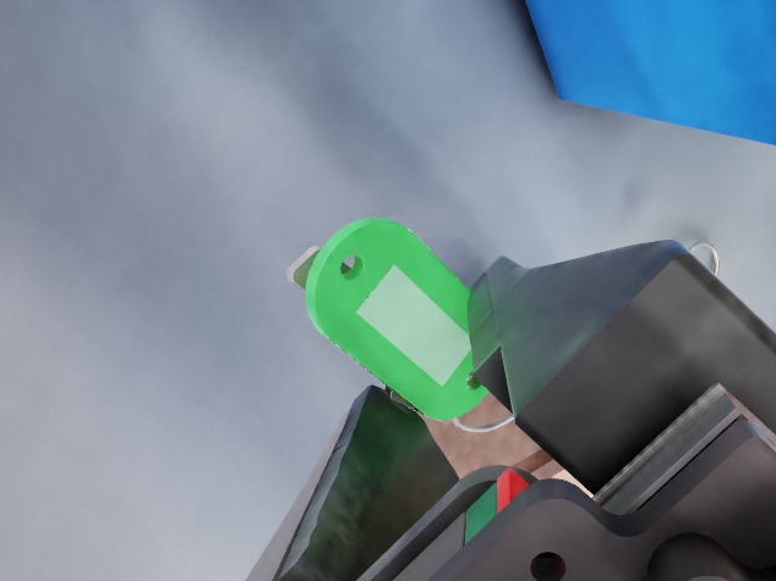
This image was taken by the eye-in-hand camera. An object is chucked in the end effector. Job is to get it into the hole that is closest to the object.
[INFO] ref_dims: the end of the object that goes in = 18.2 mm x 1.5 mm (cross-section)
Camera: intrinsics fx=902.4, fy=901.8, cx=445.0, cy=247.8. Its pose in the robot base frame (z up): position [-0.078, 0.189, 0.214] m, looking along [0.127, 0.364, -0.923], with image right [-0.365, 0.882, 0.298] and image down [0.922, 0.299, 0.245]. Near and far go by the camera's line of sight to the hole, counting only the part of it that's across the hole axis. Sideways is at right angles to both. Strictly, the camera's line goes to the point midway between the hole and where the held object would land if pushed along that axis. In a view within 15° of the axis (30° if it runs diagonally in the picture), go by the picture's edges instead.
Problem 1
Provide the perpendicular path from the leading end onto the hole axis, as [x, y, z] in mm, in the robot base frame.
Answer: [8.8, -4.6, -1.4]
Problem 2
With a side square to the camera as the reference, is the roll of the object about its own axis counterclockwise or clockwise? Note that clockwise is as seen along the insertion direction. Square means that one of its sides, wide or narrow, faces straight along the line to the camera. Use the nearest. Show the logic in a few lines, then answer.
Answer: Across its leading end, its midline runs from [497, 431] to [535, 400]
Square to the camera, that would run from [500, 435] to [531, 397]
So it's rolled about 14° clockwise
Final answer: clockwise
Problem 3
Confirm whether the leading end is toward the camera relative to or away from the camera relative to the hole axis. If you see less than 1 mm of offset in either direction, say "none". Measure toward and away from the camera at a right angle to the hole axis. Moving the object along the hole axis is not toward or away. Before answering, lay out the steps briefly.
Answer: Leading end at [516, 416], hole at [511, 475]
Gap along the axis ≈ 14.3 mm
Pushed straight in, it lands at [548, 445]
Its miss has a component of 9.9 px toward the camera
Scale that way ≈ 3.96 px/mm
Offset = 9.9 / 3.96 = 2.5 mm
Final answer: toward
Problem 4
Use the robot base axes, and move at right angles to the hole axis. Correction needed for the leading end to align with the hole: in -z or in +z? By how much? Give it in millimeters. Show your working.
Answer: Move down in the image ≈ 9.7 mm, along [0.92, -0.39, 0.10]
Move away from the camera ≈ 2.5 mm, along [-0.04, -0.33, -0.94]
z: 9.7 × 0.1 + 2.5 × -0.94 = -1.4 mm
Final answer: -z, 1.4 mm
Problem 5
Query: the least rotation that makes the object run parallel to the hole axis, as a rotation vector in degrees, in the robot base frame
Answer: [-1, 0, -1]
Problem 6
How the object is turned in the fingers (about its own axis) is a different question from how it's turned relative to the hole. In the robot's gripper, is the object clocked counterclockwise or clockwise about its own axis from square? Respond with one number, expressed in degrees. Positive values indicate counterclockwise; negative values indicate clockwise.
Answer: 0
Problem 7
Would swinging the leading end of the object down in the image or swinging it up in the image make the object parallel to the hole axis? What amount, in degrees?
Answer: down, 1°
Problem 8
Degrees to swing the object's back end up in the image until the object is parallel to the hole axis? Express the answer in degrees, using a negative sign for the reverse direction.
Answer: 1
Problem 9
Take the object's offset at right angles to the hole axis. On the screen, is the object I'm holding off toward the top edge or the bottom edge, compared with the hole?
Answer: top
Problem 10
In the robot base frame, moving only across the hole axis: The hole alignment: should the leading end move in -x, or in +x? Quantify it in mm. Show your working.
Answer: Move down in the image ≈ 9.7 mm, along [0.92, -0.39, 0.10]
Move away from the camera ≈ 2.5 mm, along [-0.04, -0.33, -0.94]
x: 9.7 × 0.92 + 2.5 × -0.04 = 8.8 mm
Final answer: +x, 8.8 mm
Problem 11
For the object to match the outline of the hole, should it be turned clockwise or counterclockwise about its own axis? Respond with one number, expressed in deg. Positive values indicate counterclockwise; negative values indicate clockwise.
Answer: -10
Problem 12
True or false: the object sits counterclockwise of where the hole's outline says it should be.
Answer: True.
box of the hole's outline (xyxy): [470, 446, 553, 503]
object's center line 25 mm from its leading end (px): [448, 358]
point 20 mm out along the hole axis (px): [462, 436]
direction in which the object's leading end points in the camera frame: [0.54, 0.54, 0.65]
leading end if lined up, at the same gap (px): [477, 447]
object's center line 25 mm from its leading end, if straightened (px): [451, 356]
